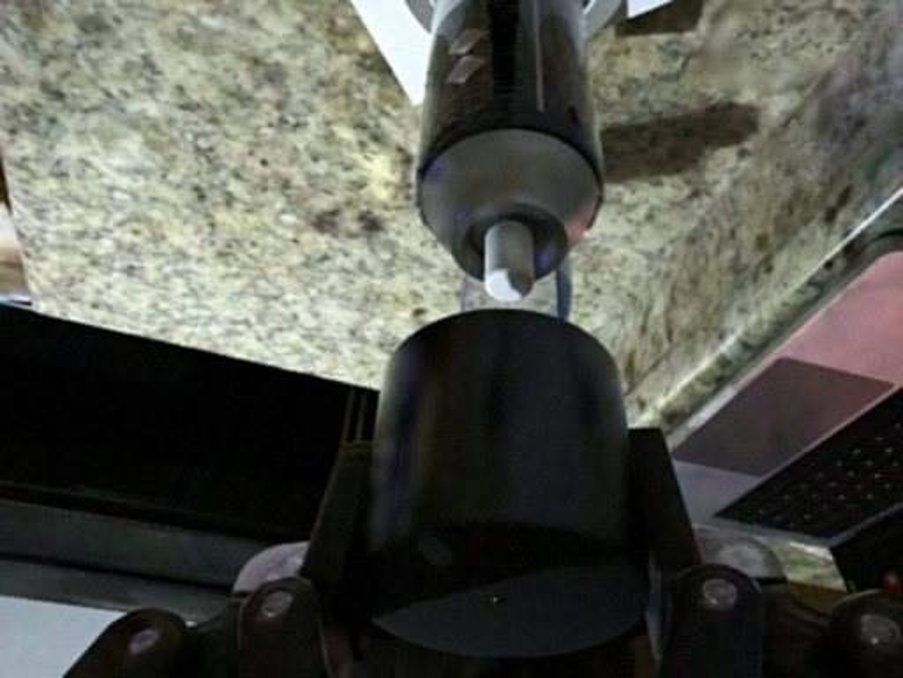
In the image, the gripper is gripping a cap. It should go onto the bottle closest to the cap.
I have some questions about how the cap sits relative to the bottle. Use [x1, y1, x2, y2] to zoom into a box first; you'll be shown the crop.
[270, 180, 720, 630]
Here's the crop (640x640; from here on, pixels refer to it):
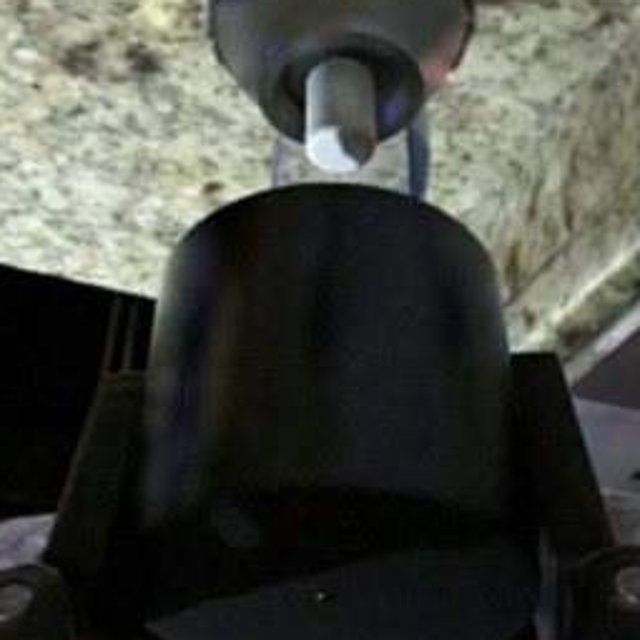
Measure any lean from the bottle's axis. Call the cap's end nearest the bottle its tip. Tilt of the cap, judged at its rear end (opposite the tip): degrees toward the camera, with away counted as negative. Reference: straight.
7°
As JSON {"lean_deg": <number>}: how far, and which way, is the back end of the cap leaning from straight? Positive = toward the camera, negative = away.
{"lean_deg": 7}
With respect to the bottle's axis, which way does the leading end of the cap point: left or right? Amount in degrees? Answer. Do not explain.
0 deg
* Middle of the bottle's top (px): (340, 153)
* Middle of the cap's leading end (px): (327, 304)
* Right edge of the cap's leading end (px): (499, 305)
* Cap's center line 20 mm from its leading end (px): (327, 415)
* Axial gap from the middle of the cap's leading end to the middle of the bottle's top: 31.2 mm
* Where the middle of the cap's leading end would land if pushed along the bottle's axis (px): (329, 151)
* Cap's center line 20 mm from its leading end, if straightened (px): (327, 423)
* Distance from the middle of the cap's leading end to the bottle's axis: 1.9 mm
